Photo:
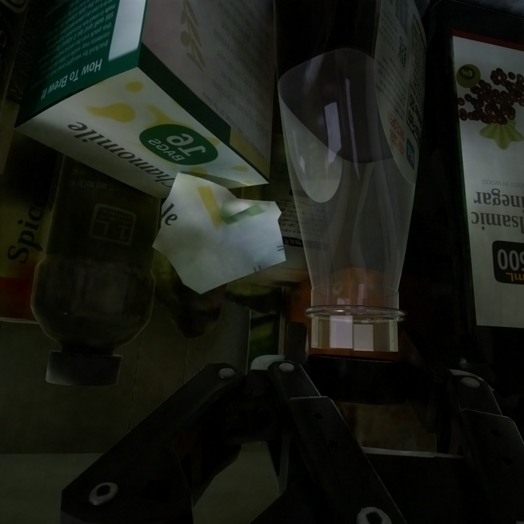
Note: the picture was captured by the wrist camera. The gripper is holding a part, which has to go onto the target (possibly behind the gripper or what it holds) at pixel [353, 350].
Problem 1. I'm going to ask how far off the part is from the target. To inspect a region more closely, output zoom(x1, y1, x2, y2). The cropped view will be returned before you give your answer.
zoom(290, 290, 430, 430)
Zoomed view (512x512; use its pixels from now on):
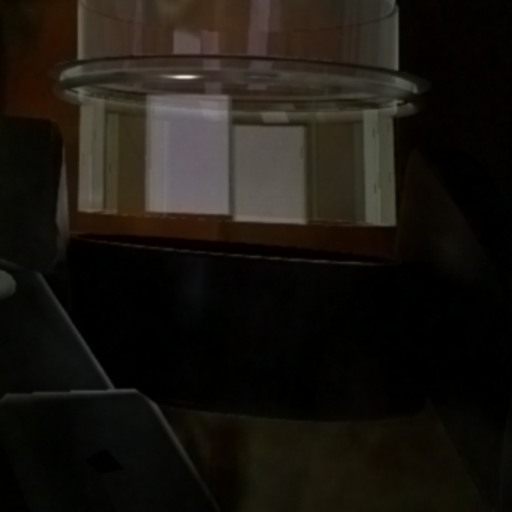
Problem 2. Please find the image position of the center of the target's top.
[232, 220]
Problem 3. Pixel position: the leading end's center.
[234, 245]
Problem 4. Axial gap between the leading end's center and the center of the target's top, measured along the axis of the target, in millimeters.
2.6 mm
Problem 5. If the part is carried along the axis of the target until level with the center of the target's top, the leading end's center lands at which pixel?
[234, 221]
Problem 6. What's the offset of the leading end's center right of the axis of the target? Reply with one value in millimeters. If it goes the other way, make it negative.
0.3
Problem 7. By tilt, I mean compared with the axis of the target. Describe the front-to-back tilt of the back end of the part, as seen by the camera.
Leaning away from the camera
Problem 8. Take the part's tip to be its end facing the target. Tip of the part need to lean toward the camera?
No
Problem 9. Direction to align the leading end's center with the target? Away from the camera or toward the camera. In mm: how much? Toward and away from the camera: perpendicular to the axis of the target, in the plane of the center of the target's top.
Can't tell exactly from this view: probably between 21.0 mm toward and 7.0 mm away. I'd look again from closer, or from another side.
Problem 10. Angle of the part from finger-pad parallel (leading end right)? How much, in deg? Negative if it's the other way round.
-1
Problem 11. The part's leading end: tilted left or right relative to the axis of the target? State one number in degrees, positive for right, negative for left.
0
